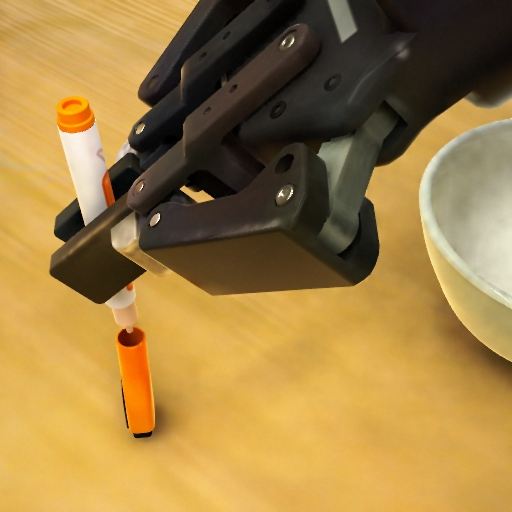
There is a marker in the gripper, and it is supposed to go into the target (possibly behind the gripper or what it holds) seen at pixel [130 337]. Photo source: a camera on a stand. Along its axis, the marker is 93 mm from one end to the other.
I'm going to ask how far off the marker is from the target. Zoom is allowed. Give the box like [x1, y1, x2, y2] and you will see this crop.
[70, 280, 170, 380]
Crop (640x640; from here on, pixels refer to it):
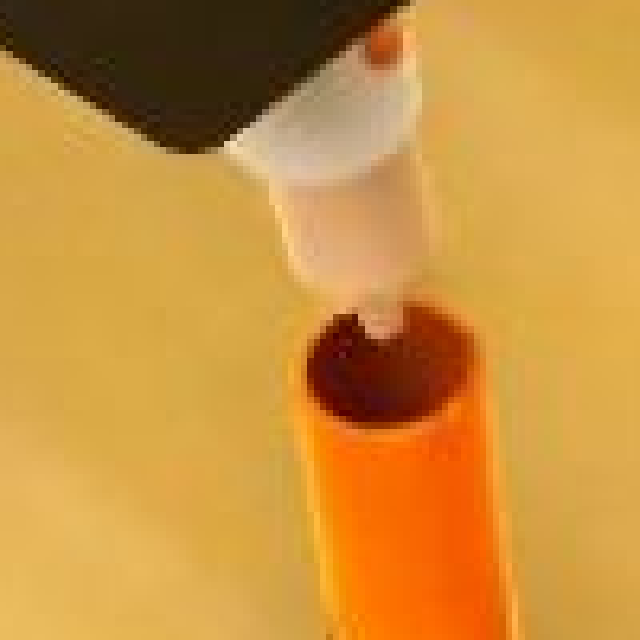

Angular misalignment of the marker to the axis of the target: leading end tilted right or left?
right

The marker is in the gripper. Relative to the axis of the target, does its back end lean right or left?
left
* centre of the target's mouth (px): (388, 365)
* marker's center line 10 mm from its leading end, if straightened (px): (368, 206)
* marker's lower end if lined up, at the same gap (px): (384, 338)
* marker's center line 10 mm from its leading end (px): (355, 208)
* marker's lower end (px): (386, 333)
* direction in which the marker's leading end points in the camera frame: [0.06, 0.72, 0.69]
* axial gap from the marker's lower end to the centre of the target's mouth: 2.2 mm
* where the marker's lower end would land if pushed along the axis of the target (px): (390, 361)
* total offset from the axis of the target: 0.3 mm
